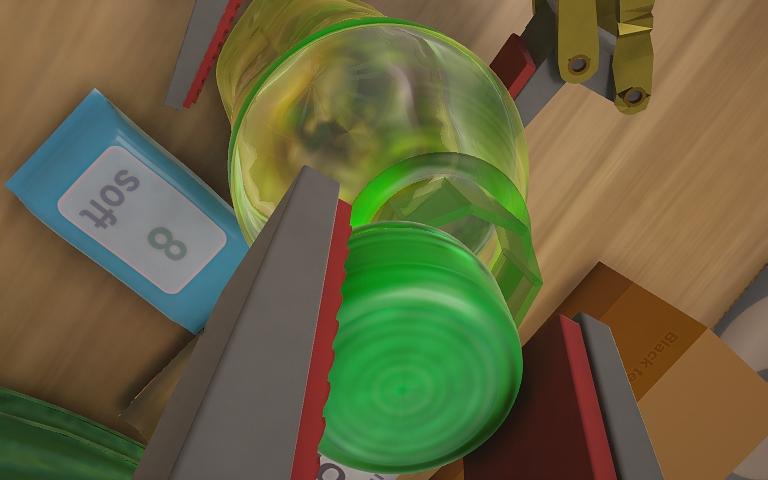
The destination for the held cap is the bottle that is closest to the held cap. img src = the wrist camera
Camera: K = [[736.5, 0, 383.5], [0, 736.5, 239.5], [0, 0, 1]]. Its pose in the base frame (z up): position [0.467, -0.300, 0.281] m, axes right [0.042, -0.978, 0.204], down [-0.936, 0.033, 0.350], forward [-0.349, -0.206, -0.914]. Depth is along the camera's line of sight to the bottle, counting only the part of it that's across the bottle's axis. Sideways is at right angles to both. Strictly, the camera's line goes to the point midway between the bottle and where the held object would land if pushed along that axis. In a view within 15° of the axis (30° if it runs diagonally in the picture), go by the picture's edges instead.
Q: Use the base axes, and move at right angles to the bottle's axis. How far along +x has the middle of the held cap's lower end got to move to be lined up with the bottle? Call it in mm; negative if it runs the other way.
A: 2.1
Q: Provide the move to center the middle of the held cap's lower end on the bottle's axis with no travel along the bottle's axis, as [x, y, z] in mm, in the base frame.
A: [2.1, -11.1, 0.0]
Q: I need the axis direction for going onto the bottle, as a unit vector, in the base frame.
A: [0.00, 0.00, -1.00]
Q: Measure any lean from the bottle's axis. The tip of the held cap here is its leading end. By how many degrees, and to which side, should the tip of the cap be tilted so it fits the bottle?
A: 9° to the left
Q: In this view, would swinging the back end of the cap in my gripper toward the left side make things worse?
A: Yes
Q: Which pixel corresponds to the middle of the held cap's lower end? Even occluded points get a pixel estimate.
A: (390, 312)
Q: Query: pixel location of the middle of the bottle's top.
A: (462, 286)
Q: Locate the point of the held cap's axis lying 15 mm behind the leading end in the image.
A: (401, 379)
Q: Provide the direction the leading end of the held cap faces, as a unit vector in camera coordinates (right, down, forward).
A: [-0.07, -0.44, 0.89]
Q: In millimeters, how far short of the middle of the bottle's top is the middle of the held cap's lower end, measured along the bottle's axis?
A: 3.0 mm
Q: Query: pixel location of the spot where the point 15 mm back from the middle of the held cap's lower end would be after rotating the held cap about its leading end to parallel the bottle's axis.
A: (417, 368)
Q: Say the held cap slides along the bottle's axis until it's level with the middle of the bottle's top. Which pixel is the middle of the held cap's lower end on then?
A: (386, 303)
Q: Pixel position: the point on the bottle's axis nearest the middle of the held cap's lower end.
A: (469, 294)
